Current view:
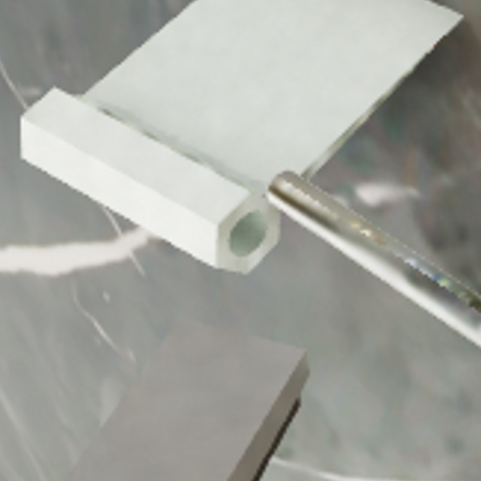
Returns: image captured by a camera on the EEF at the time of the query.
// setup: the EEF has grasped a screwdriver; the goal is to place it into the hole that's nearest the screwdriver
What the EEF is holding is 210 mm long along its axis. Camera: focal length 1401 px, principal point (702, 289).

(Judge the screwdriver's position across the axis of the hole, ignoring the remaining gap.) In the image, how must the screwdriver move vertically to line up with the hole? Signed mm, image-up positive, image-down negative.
-7.9 mm
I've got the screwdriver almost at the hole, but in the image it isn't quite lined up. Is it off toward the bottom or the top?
top
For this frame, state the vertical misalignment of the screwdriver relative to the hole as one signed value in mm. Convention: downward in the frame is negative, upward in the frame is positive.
+7.9 mm
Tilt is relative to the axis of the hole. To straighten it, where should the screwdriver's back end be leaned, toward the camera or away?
It should be leaned toward the camera.
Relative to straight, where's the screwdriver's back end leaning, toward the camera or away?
It's leaning away from the camera.
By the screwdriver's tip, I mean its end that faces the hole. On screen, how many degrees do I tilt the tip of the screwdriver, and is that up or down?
6°, down
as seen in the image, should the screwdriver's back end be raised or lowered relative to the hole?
it should be raised.
